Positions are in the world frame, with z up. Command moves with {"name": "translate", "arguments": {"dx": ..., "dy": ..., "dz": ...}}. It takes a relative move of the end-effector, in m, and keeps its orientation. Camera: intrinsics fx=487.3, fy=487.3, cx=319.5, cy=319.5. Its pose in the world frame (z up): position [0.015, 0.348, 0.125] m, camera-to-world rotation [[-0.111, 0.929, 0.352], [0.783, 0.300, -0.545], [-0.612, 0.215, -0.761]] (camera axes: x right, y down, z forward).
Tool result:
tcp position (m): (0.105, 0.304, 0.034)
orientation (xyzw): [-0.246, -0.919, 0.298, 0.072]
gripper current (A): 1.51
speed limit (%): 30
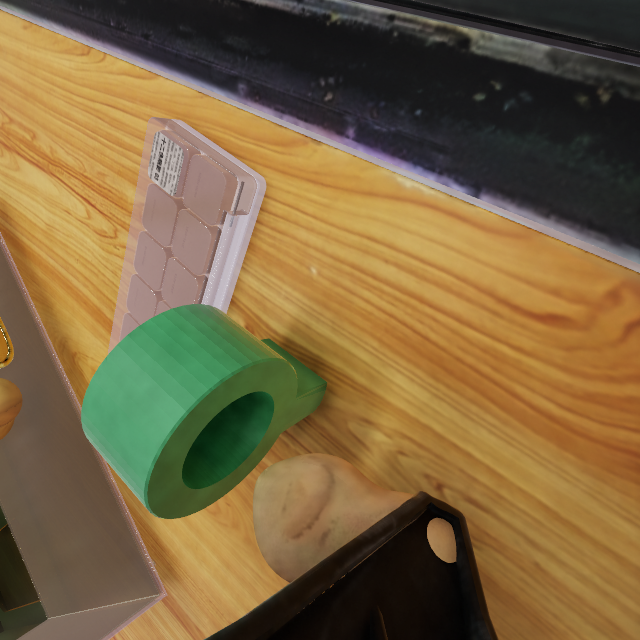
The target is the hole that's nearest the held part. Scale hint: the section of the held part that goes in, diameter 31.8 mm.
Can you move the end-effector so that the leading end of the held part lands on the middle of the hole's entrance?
{"name": "translate", "arguments": {"dx": -0.004, "dy": -0.012, "dz": -0.001}}
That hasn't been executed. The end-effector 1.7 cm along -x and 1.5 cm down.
{"name": "translate", "arguments": {"dx": -0.017, "dy": 0.000, "dz": -0.015}}
